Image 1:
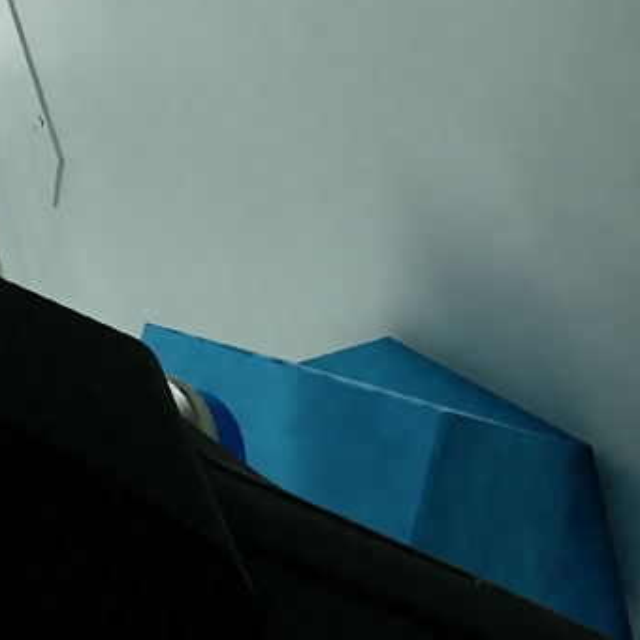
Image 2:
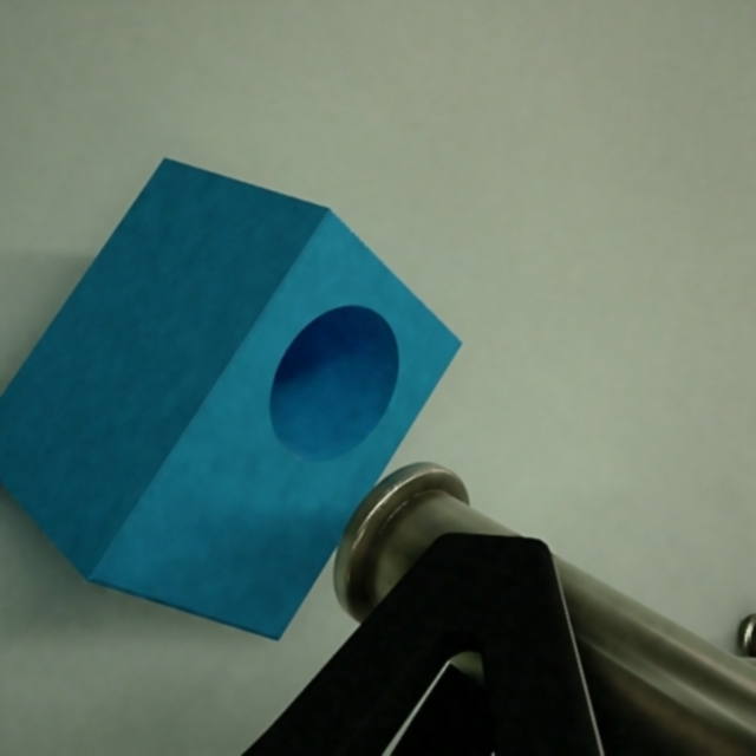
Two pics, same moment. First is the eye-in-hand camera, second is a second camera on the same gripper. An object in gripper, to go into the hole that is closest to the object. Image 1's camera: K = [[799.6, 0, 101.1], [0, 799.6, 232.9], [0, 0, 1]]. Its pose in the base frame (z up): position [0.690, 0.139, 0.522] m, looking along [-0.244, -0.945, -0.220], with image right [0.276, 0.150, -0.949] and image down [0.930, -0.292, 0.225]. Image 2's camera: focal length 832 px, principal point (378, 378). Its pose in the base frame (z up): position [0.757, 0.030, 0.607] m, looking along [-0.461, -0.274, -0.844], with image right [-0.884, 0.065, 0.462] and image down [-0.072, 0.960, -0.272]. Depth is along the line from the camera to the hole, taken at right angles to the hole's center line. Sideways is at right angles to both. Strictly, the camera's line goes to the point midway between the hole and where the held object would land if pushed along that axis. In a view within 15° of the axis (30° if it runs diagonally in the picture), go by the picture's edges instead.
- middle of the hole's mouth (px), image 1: (185, 466)
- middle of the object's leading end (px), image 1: (155, 463)
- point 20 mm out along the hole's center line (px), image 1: (103, 456)
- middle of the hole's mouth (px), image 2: (338, 385)
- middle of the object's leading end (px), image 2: (397, 540)
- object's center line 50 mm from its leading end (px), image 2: (710, 743)
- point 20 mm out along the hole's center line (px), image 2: (421, 429)
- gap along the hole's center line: 24 mm
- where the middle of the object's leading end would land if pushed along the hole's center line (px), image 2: (300, 474)
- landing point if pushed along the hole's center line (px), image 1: (258, 476)

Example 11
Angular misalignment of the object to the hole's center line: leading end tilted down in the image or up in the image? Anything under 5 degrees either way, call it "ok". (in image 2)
ok

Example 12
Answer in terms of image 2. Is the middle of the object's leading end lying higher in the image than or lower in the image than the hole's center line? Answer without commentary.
lower

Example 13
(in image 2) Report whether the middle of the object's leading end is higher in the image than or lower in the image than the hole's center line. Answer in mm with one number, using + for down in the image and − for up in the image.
16
